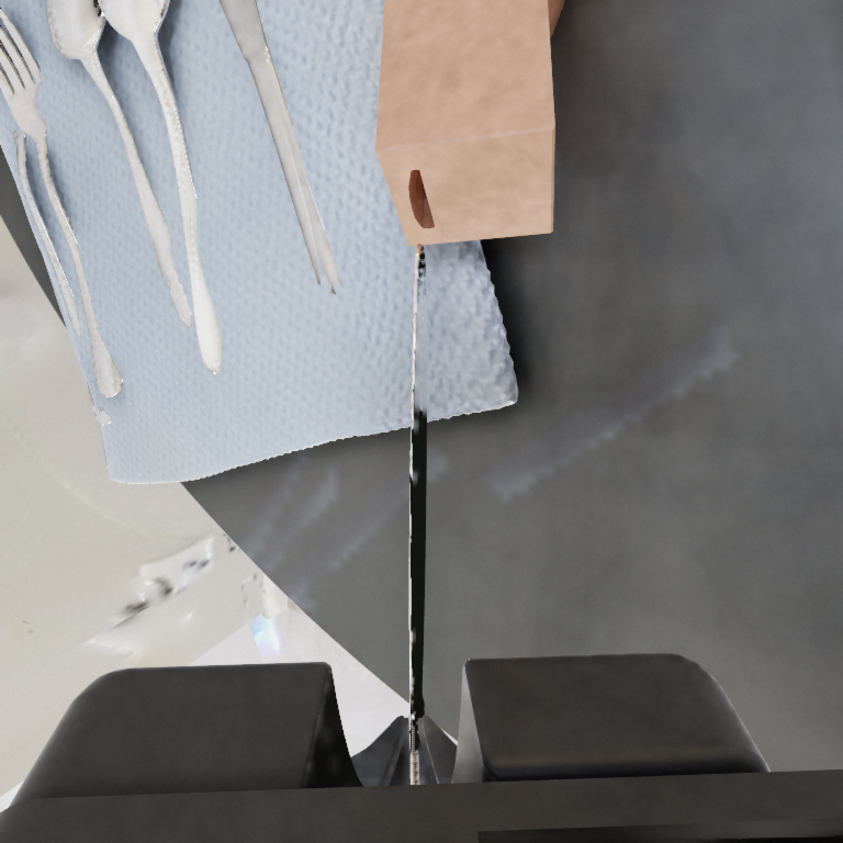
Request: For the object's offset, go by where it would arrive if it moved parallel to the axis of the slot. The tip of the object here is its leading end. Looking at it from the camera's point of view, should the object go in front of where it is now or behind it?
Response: front

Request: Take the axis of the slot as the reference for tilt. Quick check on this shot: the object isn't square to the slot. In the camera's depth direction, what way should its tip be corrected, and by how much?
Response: Away from the camera, 31°

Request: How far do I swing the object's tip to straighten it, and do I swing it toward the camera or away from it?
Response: 31°, away from the camera
